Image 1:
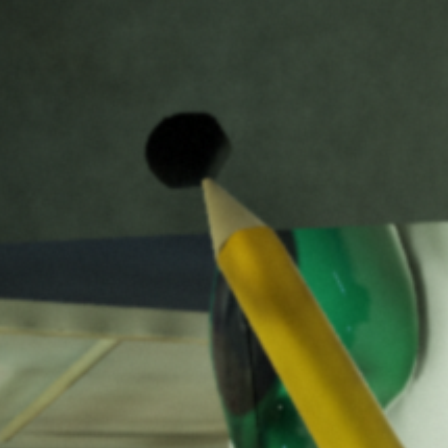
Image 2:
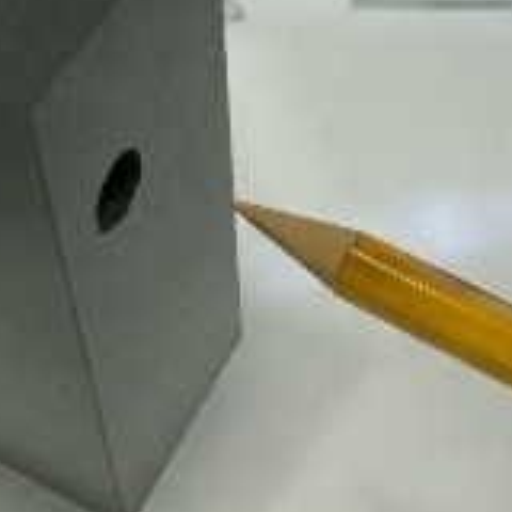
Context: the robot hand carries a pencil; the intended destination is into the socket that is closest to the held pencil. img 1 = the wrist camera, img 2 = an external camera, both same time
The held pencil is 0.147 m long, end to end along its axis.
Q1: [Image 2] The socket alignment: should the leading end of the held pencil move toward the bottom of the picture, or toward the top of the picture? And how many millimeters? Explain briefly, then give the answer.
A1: Leading end at (232, 203), socket at (118, 191)
Gap along the axis ≈ 12.7 mm
Pushed straight in, it lands at (130, 163)
Its miss has a component of 30.1 px toward the top of the picture
Scale that way ≈ 8.87 px/mm
Offset = 30.1 / 8.87 = 3.4 mm
Answer: down, 3.4 mm

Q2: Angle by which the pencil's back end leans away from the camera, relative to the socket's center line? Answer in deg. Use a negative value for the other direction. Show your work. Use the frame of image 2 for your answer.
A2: If it were straight, the pencil would be seen about 73° from end-on
It's seen about 73° from end-on
Its back end leans 73 - 73 = 0°
Answer: 0

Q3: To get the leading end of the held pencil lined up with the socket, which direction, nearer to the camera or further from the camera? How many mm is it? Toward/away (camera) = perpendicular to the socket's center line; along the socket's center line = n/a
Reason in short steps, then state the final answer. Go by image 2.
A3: Image 2: leading end at (232, 203), socket at (118, 191)
Image 1: leading end at (206, 180), socket at (188, 151)
Let g be the gap along the axis, d the offset away from image 2's camera, and s the offset downward in image 2
s ≈ -3.4 mm
In image 2 it looks 11.8 mm out along the axis: 0.93 g + 0.38 d = 11.8
In image 1 it looks 0.1 mm across the axis (right is positive): 1.0 d + 0.06 s = 0.1
Solving: g = 12.6 mm, d = 0.3 mm
Answer: nearer, 0.3 mm
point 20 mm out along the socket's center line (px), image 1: (237, 237)
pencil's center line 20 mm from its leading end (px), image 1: (269, 288)
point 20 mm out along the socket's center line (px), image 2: (283, 257)
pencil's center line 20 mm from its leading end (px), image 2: (404, 290)
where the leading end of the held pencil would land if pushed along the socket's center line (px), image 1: (176, 127)

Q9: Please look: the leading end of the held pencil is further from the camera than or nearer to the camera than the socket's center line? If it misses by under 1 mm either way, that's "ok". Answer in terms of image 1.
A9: nearer

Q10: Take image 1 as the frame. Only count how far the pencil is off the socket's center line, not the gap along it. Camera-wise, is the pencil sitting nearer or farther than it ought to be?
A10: nearer
